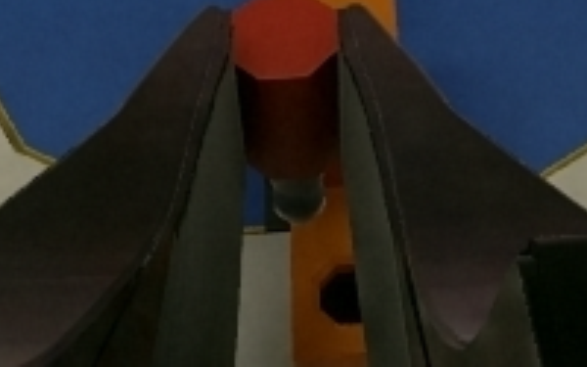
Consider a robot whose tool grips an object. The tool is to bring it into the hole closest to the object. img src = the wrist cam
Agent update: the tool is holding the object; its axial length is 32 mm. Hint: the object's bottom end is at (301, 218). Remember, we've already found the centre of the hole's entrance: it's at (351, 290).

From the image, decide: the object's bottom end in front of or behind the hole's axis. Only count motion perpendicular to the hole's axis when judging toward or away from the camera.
Behind
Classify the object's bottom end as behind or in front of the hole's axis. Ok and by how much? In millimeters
6 mm behind
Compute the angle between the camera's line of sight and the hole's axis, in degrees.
31
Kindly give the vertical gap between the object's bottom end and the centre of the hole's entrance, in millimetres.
6
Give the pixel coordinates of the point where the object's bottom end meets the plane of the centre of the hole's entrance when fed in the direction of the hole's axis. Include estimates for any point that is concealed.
(304, 246)
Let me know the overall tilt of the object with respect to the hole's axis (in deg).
1
